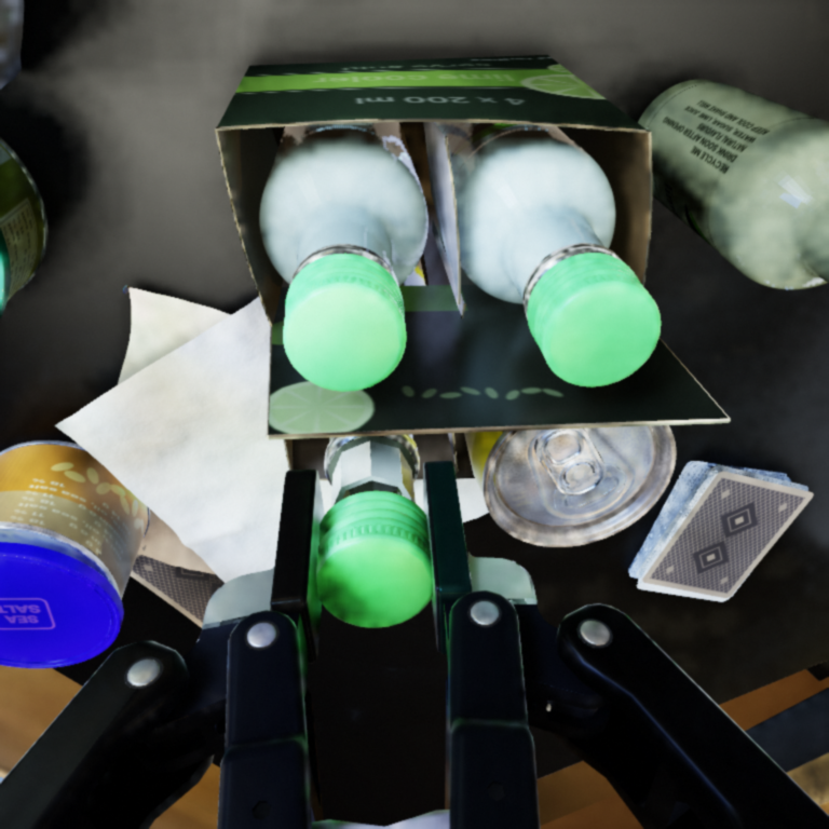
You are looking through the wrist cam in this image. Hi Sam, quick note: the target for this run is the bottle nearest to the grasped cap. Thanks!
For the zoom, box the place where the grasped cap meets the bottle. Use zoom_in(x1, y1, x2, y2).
zoom_in(280, 390, 540, 650)
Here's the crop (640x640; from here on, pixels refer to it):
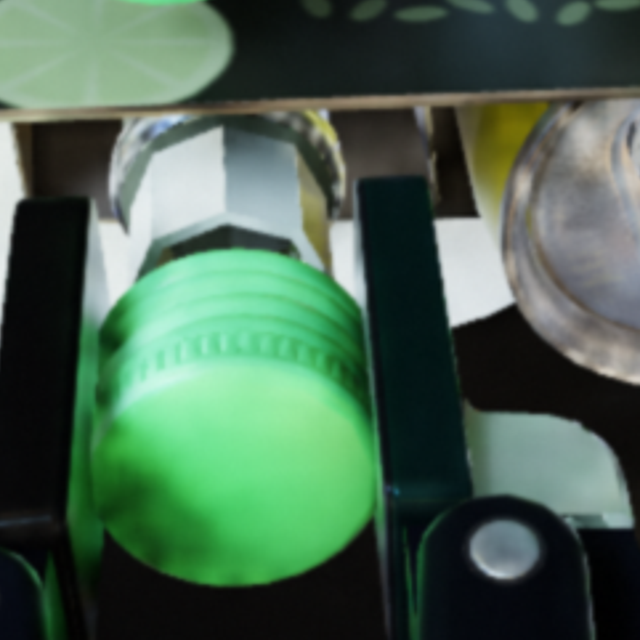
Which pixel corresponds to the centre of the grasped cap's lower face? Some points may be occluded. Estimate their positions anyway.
[235, 354]
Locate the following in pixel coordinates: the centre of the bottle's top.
[231, 290]
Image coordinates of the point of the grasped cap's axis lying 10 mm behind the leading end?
[236, 427]
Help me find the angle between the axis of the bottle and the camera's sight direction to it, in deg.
42
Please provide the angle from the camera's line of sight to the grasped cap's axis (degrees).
38
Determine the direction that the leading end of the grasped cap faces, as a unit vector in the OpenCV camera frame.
[-0.06, -0.48, 0.88]
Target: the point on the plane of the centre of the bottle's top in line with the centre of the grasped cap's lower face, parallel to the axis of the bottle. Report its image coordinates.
[231, 259]
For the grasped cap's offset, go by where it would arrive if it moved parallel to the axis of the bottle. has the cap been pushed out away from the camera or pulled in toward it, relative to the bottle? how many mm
pulled in toward the camera, 4 mm
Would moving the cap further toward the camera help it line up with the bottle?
No
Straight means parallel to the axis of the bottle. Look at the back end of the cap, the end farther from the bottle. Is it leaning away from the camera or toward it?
Toward it
